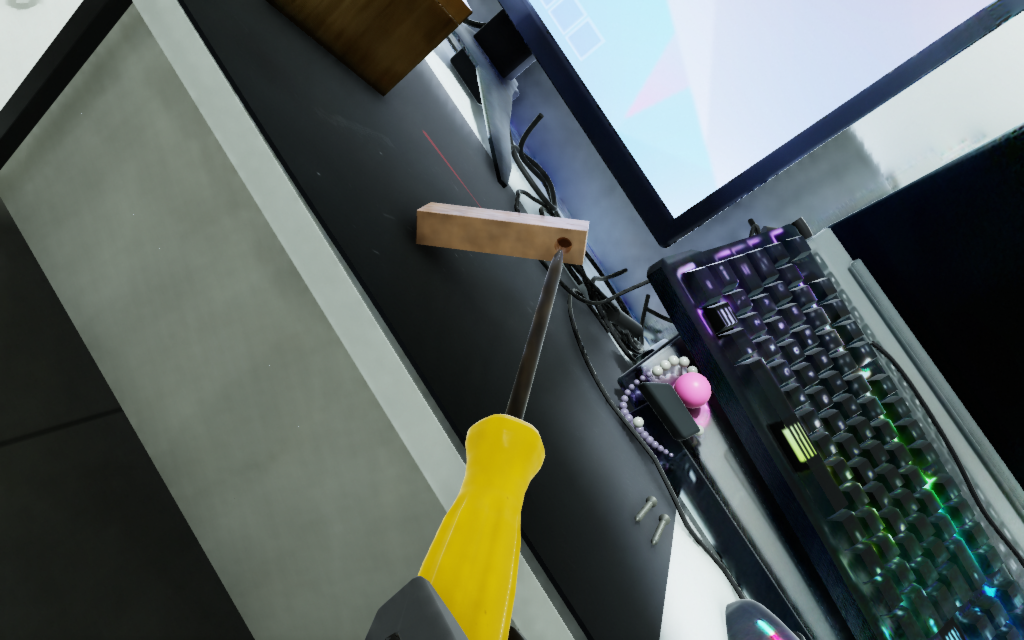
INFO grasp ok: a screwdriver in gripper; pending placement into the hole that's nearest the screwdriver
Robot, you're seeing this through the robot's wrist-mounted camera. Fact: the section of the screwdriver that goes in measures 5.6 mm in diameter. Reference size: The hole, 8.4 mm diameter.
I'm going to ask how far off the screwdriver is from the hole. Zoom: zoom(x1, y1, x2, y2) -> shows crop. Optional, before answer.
zoom(510, 210, 610, 310)
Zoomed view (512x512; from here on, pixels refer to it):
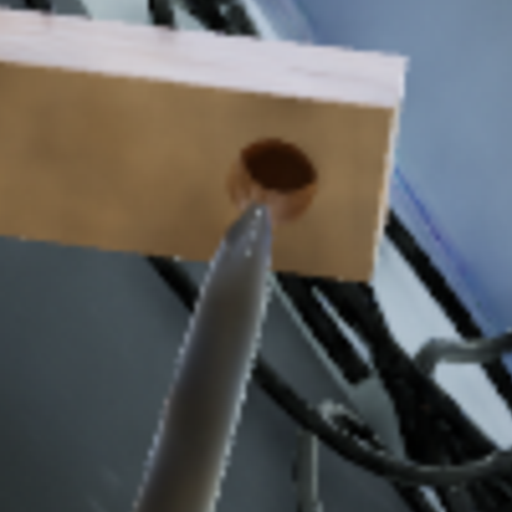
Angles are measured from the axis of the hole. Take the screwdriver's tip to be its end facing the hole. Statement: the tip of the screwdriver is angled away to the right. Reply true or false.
true
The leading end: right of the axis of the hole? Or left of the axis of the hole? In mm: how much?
0 mm
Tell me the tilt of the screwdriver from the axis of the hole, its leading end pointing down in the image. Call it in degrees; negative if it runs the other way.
-18
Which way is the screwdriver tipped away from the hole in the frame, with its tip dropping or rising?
rising
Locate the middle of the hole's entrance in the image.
[271, 183]
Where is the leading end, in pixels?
[258, 207]
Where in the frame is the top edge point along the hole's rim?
[273, 139]
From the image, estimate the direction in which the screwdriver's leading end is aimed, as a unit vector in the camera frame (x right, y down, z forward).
[0.21, -0.62, 0.76]
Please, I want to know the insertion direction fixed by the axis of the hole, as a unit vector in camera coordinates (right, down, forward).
[0.17, -0.34, 0.92]
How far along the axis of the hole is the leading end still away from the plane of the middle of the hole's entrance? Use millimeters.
Can't tell exactly from nearly end-on: probably 0 to 19 mm. A side view would help.
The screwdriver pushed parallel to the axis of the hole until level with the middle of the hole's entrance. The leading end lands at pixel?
[271, 175]
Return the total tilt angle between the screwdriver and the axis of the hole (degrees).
19°
